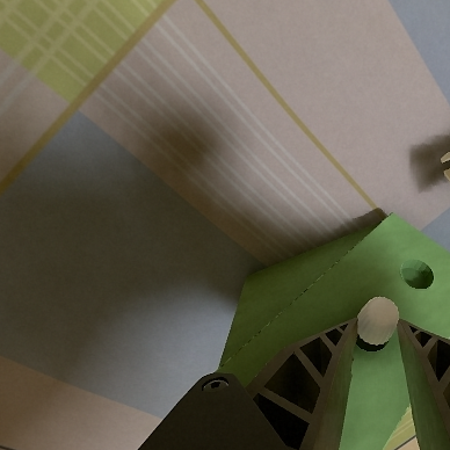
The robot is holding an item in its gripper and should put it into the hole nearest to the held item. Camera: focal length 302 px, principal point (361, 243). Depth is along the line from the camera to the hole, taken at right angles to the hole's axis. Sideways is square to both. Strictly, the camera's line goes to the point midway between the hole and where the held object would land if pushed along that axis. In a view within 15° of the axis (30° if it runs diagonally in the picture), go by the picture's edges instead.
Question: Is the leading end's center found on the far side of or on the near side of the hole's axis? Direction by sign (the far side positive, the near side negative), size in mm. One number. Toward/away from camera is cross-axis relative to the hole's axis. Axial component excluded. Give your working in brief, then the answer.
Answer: Leading end at (374, 325), hole at (370, 330)
Gap along the axis ≈ 9.5 mm
Pushed straight in, it lands at (369, 334)
Its miss has a component of 3.8 px to the near side
Scale that way ≈ 2.21 px/mm
Offset = 3.8 / 2.21 = 1.7 mm
=> -1.7
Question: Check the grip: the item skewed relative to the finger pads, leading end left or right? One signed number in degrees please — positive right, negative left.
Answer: -14
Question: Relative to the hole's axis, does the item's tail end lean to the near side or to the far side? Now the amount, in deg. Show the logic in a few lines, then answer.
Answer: If it were straight, the item would be seen about 26° from end-on
It's seen about 27° from end-on
Its tail end leans 27 - 26 = 1° to the far side, so its leading end points to the near side
=> Far side, 1 deg
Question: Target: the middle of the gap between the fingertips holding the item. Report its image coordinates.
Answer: (377, 323)
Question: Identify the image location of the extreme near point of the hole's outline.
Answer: (360, 347)
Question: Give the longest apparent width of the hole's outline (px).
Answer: 42 px
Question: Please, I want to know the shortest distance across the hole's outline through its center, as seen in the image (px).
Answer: 38 px
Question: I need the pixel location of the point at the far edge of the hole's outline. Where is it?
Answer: (380, 314)
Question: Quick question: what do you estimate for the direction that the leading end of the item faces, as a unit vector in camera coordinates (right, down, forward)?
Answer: [-0.20, 0.61, 0.77]
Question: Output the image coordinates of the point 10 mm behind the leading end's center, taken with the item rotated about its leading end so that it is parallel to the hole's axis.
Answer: (380, 315)
